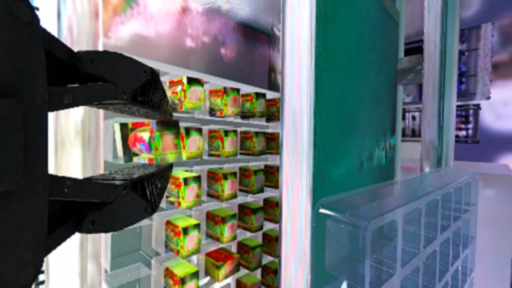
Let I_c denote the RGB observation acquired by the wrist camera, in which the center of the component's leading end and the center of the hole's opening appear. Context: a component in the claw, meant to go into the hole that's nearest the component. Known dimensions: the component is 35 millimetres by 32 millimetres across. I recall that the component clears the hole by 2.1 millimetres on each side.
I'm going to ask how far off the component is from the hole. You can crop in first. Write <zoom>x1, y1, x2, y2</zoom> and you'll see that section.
<zoom>80, 100, 190, 210</zoom>
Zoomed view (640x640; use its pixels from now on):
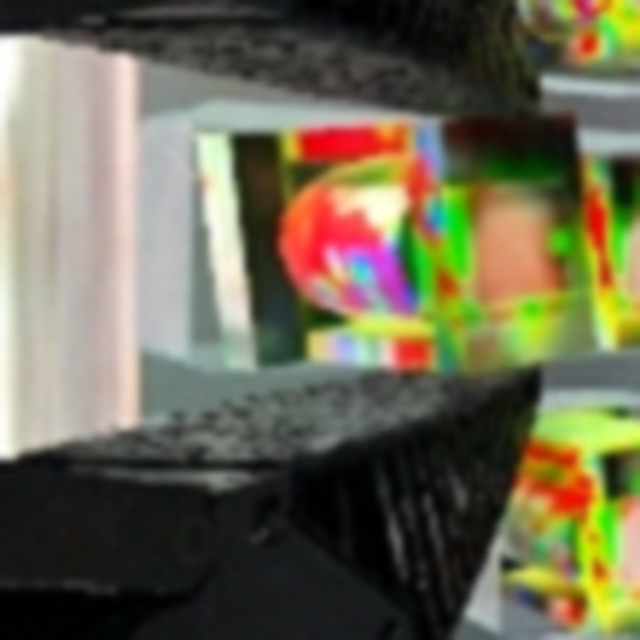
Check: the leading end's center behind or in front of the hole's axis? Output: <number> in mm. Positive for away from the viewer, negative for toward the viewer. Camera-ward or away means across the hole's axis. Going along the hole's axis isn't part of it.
-5
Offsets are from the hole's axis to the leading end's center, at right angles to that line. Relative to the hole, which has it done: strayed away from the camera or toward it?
toward
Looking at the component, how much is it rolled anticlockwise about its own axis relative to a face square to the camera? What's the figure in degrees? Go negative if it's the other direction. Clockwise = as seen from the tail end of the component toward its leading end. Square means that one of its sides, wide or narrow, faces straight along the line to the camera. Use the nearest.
8
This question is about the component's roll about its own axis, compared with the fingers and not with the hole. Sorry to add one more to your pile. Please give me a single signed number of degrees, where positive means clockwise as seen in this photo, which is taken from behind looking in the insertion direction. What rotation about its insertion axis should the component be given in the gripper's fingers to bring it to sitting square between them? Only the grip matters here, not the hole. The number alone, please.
7
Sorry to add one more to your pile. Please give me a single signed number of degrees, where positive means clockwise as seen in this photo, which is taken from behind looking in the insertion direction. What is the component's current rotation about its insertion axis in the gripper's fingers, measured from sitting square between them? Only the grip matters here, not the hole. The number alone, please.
-7
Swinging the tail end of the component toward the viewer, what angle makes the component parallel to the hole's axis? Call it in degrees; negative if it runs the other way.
6
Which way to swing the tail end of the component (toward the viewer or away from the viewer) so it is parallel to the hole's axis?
Toward
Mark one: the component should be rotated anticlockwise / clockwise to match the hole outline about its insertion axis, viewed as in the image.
clockwise
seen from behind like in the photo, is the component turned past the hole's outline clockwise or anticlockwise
anticlockwise
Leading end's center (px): x=318, y=237
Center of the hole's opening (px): x=334, y=240
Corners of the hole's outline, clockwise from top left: x=193, y=98, x=464, y=120, x=458, y=364, x=187, y=377
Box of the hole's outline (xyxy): [187, 98, 464, 377]
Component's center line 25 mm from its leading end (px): x=408, y=238
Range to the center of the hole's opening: 24.7 cm
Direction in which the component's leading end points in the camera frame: [-0.80, -0.02, 0.60]
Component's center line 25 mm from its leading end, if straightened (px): x=389, y=241
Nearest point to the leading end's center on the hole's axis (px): x=349, y=241
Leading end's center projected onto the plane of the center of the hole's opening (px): x=304, y=236
